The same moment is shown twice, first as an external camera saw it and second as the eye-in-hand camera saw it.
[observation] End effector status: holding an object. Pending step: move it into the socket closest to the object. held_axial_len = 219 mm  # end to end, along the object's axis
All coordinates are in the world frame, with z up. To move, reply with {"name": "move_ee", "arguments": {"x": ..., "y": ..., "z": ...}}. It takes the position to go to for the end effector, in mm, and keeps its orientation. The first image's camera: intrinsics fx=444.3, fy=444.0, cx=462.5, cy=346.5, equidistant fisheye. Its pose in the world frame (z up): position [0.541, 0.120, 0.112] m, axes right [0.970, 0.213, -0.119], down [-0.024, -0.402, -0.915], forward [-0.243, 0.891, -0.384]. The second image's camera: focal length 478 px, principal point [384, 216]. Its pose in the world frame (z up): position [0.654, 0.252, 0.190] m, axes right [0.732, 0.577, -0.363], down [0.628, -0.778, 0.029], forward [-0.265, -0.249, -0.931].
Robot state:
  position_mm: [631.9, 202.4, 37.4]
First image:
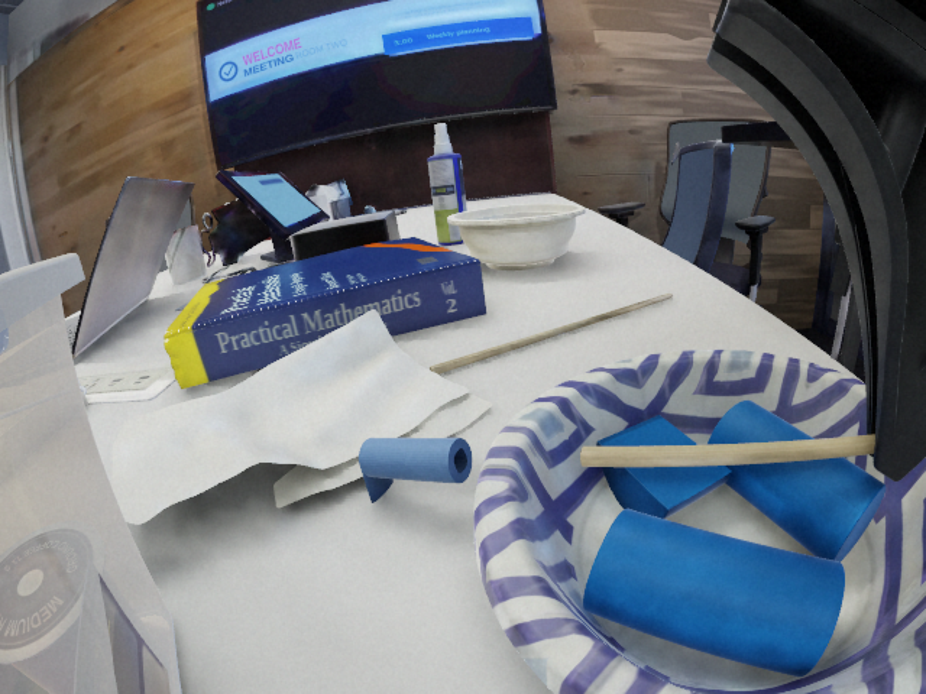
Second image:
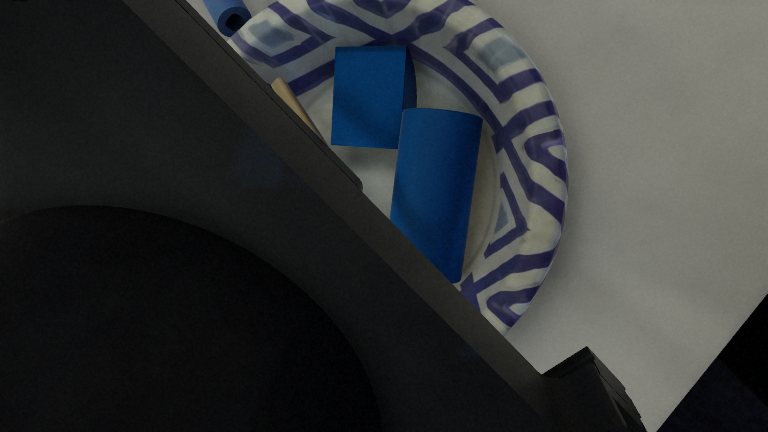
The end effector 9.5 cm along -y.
{"name": "move_ee", "arguments": {"x": 631.9, "y": 107.4, "z": 37.4}}
